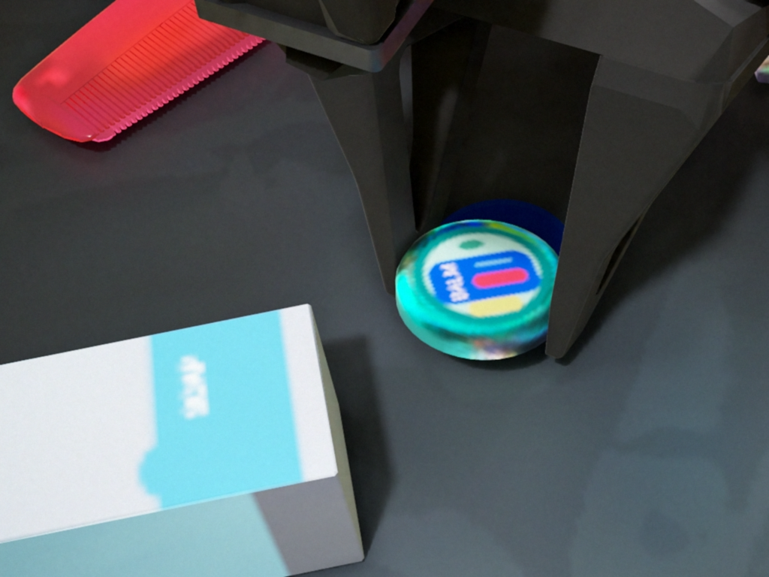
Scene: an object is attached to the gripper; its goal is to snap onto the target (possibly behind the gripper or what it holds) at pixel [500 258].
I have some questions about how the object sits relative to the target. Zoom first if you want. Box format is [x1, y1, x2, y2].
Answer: [320, 130, 720, 530]
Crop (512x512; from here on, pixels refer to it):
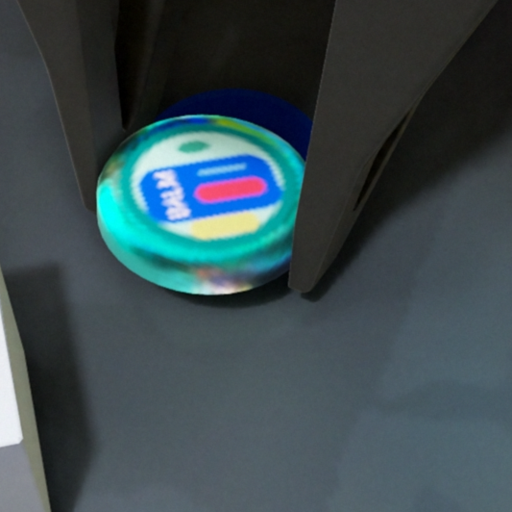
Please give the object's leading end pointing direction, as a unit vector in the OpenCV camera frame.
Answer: [0.01, 0.70, 0.71]
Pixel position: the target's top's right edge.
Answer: (330, 159)
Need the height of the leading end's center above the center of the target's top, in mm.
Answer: 7 mm
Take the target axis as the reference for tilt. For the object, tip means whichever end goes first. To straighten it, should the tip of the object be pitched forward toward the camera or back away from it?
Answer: The tip should be pitched back away from the camera.
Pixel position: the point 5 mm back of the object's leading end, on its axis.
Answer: (207, 190)
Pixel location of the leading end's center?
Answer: (205, 212)
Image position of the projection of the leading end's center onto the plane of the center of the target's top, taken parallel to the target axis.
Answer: (207, 236)
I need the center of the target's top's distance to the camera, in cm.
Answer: 26.3 cm
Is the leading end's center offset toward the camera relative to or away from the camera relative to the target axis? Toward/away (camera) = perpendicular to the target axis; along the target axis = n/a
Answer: Toward
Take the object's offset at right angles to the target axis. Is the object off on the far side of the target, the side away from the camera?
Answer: No
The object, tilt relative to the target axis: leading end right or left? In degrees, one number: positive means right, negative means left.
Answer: -5.2
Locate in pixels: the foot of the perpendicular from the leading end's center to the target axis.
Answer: (229, 140)
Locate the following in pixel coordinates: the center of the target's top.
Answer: (230, 165)
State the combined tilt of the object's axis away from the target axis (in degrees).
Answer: 10.9°
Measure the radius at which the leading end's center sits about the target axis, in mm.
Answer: 15 mm
